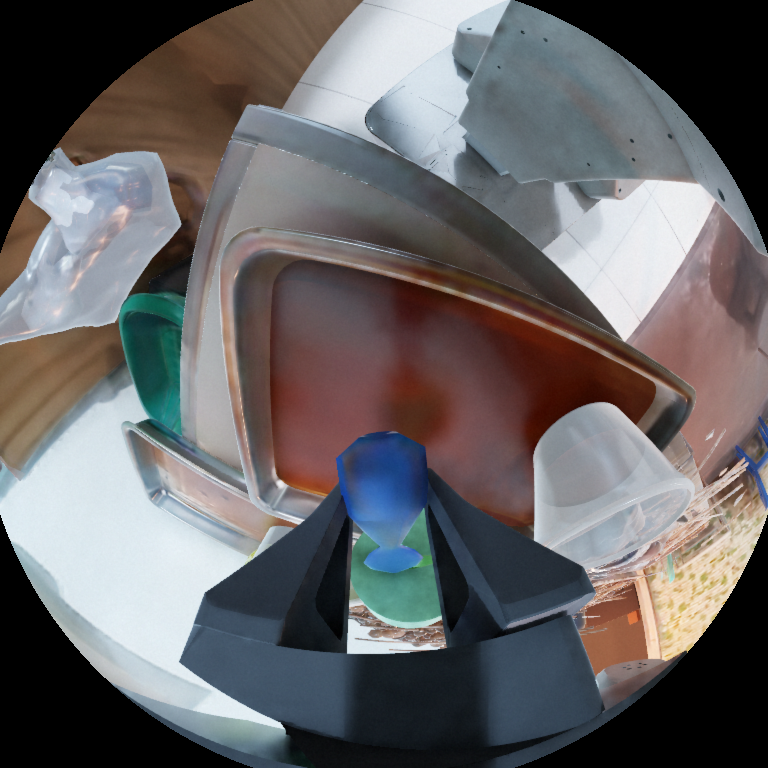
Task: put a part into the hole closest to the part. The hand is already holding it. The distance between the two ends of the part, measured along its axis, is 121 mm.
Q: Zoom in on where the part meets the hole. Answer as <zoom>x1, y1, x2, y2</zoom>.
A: <zoom>300, 430, 490, 620</zoom>
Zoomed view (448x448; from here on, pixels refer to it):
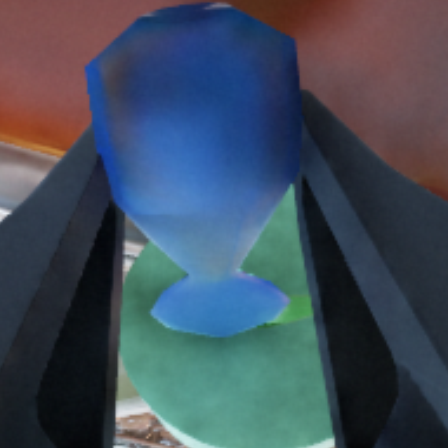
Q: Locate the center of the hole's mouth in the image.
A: [264, 313]
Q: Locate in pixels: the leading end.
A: [223, 331]
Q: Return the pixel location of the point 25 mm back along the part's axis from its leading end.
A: [220, 302]
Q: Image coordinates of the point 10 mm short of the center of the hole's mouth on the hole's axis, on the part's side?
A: [265, 301]
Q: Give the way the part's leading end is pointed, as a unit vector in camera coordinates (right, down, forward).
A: [0.06, 0.82, 0.57]
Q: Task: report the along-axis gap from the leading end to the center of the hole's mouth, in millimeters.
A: 1.4 mm
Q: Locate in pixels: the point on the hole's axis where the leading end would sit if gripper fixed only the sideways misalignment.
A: [264, 311]
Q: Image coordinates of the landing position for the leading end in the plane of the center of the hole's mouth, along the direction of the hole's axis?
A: [223, 333]
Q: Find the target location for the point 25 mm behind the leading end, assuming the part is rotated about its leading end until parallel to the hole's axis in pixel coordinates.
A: [219, 301]
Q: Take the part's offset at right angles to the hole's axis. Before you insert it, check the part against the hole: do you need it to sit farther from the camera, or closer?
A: Farther
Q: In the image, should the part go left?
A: No
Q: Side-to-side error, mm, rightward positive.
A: -11.0 mm
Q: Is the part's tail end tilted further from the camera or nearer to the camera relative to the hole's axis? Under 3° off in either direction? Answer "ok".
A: ok
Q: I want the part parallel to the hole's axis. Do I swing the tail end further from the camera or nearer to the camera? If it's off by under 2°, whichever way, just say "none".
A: none
